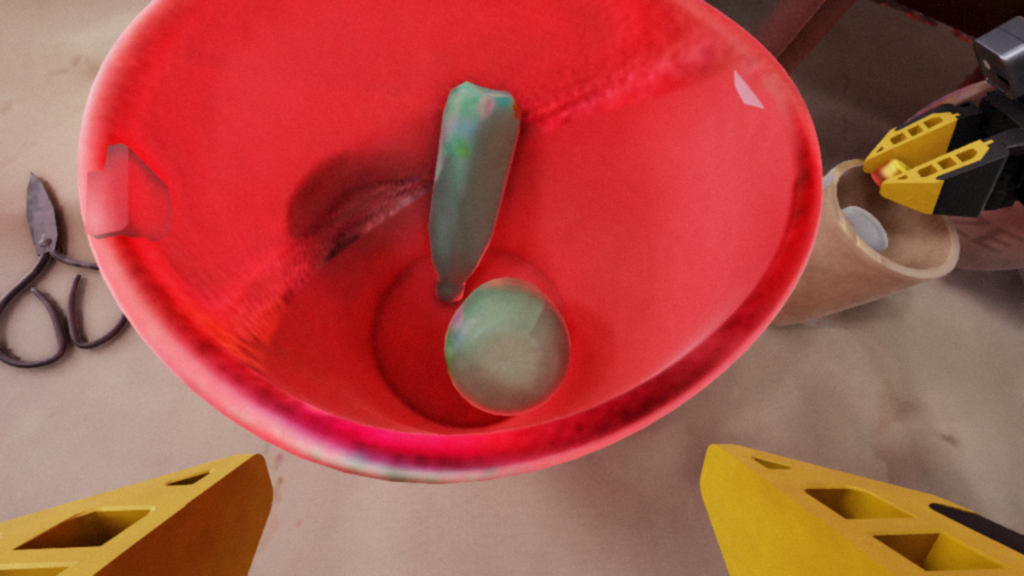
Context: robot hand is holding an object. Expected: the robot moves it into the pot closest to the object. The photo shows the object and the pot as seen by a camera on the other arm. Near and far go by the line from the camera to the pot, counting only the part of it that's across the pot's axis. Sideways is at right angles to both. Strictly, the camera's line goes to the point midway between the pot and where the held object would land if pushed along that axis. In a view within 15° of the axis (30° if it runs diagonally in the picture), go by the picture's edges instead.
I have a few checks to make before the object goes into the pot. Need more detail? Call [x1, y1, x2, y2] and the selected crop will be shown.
[760, 50, 990, 280]
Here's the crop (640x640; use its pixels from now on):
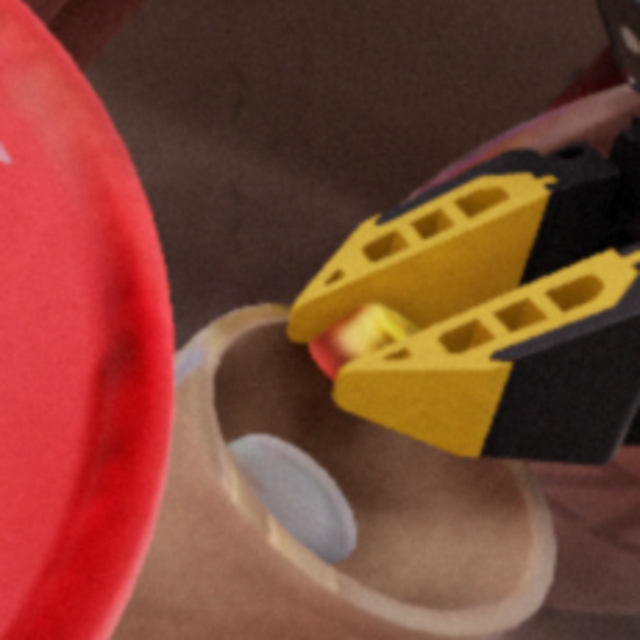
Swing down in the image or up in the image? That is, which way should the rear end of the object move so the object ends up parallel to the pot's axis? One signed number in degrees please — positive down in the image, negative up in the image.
1.5
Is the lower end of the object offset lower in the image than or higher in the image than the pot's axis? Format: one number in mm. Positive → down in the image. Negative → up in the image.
-27.0
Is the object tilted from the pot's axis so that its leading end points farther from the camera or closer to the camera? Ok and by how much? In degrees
12.8° closer
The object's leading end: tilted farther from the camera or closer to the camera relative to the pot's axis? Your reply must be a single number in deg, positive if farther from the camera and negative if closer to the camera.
-12.8
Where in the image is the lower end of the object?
(347, 372)
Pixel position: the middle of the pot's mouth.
(373, 456)
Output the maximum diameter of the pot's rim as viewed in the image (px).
376
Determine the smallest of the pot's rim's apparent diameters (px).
211
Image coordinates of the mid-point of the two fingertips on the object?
(312, 350)
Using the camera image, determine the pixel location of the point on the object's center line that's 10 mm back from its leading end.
(381, 350)
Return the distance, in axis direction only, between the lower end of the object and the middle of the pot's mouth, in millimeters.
6.0
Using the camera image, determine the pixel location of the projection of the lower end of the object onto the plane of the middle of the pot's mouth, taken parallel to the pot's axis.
(329, 383)
